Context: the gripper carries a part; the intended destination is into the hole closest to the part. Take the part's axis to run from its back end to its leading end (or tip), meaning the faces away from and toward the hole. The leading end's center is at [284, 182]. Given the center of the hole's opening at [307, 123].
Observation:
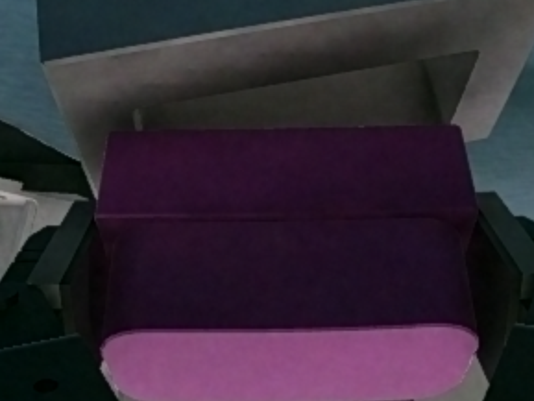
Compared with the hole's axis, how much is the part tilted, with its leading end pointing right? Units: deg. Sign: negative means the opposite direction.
9
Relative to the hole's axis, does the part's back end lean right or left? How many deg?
9° left
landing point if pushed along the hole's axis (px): [273, 134]
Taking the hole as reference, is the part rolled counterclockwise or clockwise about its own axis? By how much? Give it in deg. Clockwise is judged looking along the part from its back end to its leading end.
0°
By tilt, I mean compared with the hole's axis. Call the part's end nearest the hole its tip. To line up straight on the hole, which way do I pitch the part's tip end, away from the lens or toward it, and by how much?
Toward the lens, 16°
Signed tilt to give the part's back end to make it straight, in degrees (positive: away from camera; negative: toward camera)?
+16°
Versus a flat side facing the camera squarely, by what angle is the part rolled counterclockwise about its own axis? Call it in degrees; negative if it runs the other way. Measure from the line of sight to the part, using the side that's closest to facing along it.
-1
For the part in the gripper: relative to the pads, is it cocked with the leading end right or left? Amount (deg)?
0°
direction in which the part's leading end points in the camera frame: [0.01, -0.71, 0.71]
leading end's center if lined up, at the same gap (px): [320, 171]
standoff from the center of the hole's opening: 10.4 mm
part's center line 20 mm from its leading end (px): [287, 273]
